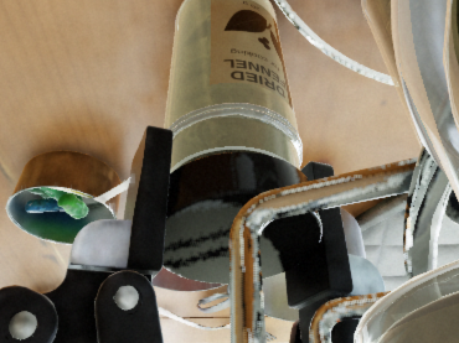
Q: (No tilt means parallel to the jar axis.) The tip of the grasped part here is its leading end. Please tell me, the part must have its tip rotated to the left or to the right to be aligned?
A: To the right.
